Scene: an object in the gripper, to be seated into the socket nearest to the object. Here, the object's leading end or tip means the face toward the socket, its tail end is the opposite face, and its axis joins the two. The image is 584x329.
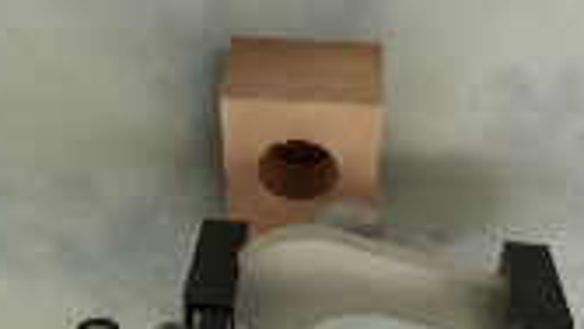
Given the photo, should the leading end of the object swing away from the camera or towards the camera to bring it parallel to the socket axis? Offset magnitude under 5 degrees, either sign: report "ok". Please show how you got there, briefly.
If it were straight, the object would be seen about 45° from end-on
It's seen about 46° from end-on
Its tail end leans 46 - 45 = 1° away from the camera, so its leading end points towards the camera
So: ok
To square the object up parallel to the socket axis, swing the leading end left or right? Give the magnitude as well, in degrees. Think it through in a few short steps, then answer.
Leading end at [351, 215]
10 mm back along its center line: [351, 260]
If it were straight, that would be at [349, 259]
The difference has a component of 1.3 px right
At about 6.28 px/mm, that's 1.3 / 6.28 = 0.2 mm
Its tail end leans asin(0.2 / 10) = 1° that way, so its leading end points left
So: right, 1 degree
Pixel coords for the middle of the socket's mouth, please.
[297, 171]
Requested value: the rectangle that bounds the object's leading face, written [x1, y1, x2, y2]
[319, 192, 383, 236]
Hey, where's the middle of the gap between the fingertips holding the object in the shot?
[371, 288]
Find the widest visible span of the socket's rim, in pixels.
81 px
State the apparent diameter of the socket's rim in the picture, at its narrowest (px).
60 px
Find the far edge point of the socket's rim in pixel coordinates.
[296, 200]
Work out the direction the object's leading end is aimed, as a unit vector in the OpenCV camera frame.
[0.01, -0.69, 0.72]
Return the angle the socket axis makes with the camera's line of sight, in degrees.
43 degrees
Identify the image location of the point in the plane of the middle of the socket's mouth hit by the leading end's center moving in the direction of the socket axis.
[352, 179]
